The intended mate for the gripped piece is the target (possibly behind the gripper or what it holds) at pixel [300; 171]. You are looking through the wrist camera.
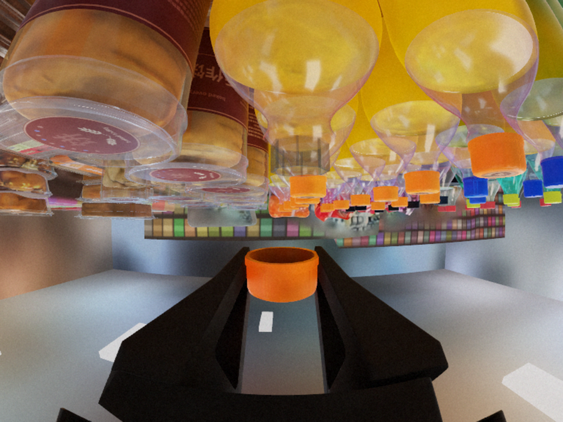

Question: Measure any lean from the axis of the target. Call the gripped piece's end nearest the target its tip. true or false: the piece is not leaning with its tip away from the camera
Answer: true

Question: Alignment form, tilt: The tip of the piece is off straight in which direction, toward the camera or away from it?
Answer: The tip is off straight by 6° toward the camera.

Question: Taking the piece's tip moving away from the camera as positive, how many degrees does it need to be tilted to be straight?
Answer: 6°

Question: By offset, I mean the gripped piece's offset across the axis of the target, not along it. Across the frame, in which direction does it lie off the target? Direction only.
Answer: left
